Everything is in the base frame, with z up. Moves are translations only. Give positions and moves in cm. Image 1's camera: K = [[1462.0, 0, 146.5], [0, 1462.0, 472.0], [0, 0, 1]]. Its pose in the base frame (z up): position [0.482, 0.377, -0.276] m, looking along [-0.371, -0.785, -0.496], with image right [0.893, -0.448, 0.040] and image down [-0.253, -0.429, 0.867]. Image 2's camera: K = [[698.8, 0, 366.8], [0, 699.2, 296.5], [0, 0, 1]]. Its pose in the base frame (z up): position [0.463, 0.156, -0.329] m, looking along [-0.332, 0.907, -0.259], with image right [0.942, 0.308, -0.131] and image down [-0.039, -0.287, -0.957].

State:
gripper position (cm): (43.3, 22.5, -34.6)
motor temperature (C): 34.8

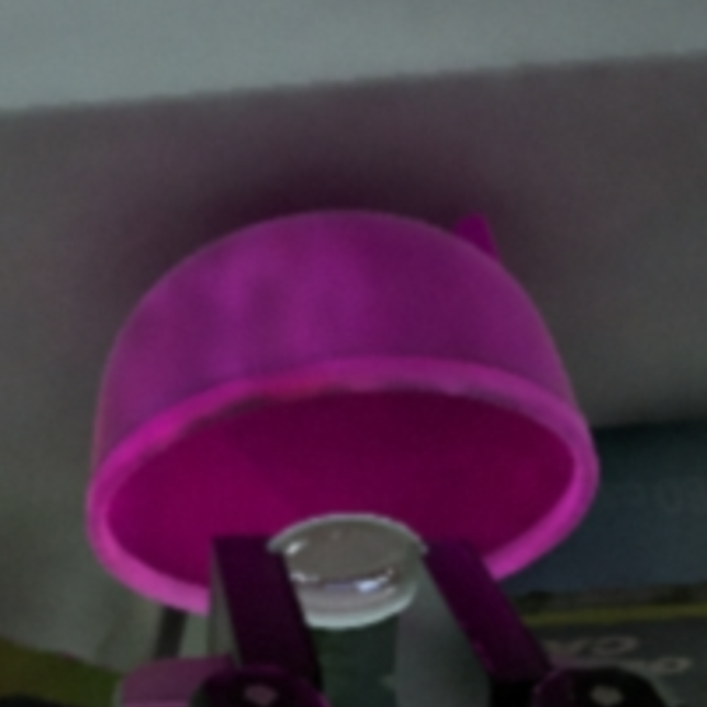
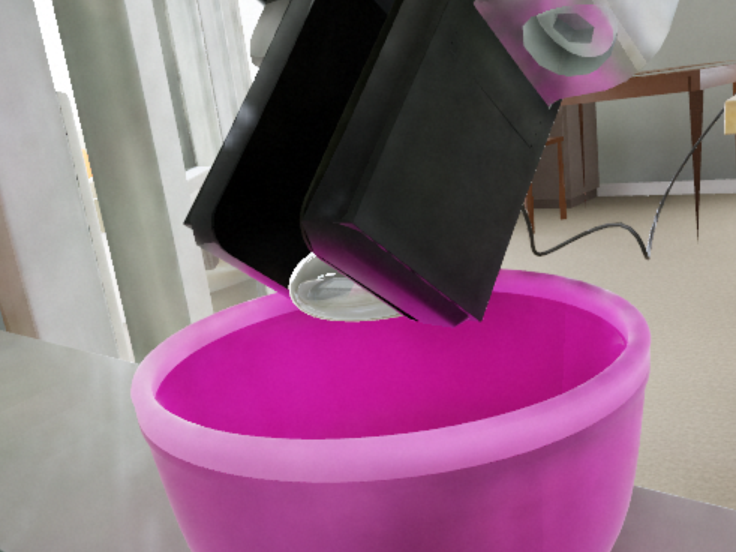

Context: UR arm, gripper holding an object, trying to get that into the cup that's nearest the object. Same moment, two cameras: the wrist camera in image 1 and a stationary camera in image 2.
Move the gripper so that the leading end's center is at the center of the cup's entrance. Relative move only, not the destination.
(0.1, 0.0, -0.3)
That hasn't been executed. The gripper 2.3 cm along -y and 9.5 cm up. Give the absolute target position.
(43.3, 20.2, -25.1)
